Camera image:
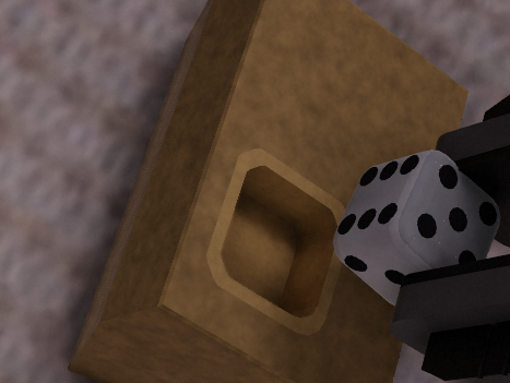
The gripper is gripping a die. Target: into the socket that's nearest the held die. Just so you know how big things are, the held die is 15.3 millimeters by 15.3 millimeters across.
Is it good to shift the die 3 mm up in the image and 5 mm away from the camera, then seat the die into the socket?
Not yet. That move goes the wrong way. Roll the die 8° counterclockwise, as seen from its tail end. Shift the die 3 mm up in the image and 5 mm towards the camera. Then slide it straight in.
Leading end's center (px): (378, 239)
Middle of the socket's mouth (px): (281, 242)
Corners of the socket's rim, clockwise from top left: (251, 156), (343, 217), (311, 327), (215, 268)
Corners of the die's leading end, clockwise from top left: (361, 163), (432, 228), (395, 315), (320, 251)
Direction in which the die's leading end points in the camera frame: [-0.65, 0.17, 0.74]
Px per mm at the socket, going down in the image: 7.3
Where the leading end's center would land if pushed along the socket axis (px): (311, 257)
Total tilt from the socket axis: 2°
